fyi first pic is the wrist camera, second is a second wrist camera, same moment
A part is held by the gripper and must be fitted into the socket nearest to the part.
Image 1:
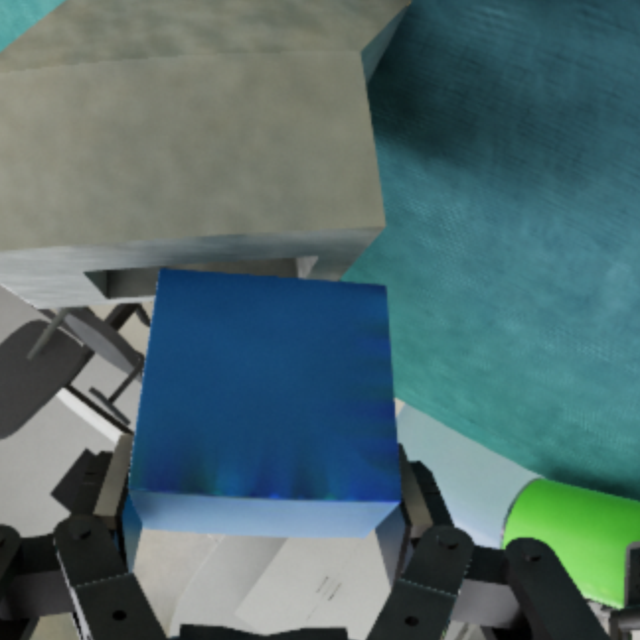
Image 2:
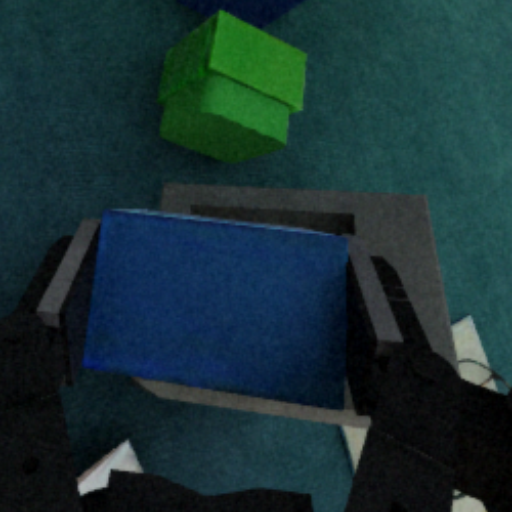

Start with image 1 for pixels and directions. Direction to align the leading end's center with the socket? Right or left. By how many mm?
Left, 19 mm

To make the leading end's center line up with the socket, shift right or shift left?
Left

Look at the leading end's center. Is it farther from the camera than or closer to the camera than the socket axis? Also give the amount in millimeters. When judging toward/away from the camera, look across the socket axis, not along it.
Closer, 10 mm

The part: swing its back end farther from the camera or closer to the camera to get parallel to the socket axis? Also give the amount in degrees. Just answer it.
Farther, 24°

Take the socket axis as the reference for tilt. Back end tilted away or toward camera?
toward

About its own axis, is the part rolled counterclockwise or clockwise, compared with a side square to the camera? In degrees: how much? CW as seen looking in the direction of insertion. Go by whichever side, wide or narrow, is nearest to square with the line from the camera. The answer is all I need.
Clockwise, 5°

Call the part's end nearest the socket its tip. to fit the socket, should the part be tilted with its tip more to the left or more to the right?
left

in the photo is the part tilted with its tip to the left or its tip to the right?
right
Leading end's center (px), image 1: (268, 313)
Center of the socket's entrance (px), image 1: (202, 279)
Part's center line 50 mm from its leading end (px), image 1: (264, 473)
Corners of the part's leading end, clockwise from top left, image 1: (159, 266), (387, 283), (359, 351), (164, 338)
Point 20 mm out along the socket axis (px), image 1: (206, 342)
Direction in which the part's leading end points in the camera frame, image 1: [0.01, -0.83, 0.56]
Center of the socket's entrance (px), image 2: (267, 259)
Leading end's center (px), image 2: (213, 271)
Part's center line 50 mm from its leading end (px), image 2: (212, 293)
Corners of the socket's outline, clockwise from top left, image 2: (189, 204), (354, 213), (364, 328), (176, 308)
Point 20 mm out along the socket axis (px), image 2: (265, 240)
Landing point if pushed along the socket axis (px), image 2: (217, 282)
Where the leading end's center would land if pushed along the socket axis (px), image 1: (264, 267)
